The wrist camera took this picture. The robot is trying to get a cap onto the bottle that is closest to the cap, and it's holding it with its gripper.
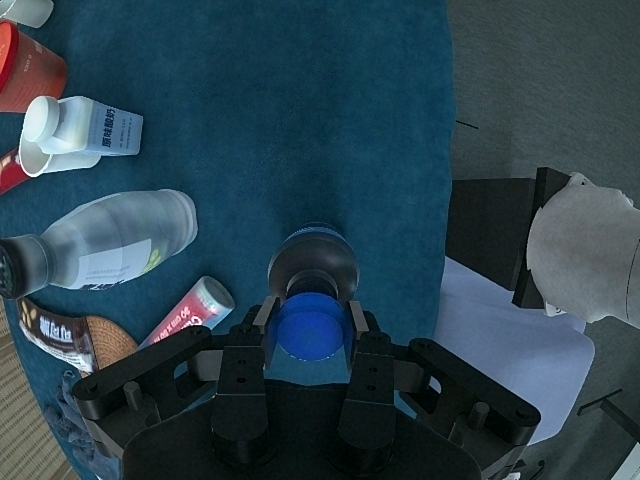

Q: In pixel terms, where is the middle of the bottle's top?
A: [311, 302]
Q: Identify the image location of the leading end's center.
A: [311, 320]
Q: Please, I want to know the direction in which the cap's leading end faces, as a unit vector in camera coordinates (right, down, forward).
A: [0.00, -0.29, 0.96]
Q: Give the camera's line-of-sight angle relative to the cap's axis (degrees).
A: 32°
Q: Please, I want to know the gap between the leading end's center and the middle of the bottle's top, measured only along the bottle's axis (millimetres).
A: 7.9 mm
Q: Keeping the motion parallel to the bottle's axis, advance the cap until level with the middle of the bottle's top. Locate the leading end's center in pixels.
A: [311, 313]
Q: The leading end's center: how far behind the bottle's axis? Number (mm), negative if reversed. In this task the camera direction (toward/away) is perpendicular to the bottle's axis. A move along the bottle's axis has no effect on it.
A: +6.8
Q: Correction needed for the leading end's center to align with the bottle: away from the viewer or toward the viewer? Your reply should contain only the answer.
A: Toward
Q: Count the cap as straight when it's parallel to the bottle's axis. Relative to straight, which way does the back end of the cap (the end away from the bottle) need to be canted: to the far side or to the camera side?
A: Camera side
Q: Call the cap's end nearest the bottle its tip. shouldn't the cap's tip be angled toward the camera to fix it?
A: no
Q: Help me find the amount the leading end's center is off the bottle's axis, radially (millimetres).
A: 6.8 mm
